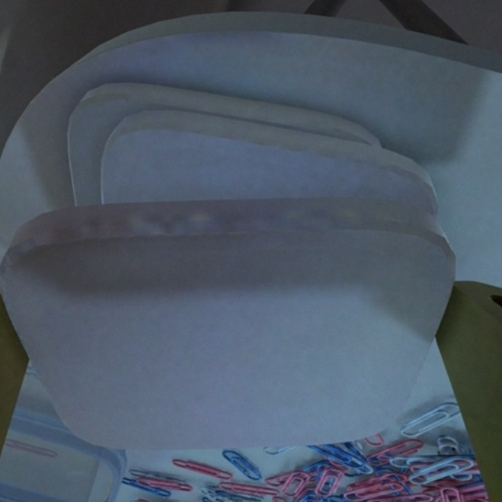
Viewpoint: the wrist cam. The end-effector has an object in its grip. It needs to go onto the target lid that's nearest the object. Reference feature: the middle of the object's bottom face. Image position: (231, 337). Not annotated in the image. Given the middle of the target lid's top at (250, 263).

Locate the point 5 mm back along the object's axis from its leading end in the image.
(231, 360)
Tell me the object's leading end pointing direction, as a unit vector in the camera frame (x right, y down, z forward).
[-0.02, -0.58, 0.81]
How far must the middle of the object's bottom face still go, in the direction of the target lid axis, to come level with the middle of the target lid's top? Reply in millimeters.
25 mm
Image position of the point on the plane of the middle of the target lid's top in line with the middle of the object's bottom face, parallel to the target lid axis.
(247, 245)
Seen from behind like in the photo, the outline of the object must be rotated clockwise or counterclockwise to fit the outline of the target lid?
clockwise
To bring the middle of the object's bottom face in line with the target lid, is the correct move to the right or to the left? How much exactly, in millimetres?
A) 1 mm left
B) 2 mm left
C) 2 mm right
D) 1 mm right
C
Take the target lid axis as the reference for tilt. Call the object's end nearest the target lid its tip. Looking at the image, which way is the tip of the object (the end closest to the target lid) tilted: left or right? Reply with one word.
left
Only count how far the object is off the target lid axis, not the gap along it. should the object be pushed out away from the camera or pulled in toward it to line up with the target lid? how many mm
pushed out away from the camera, 7 mm
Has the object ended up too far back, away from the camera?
No
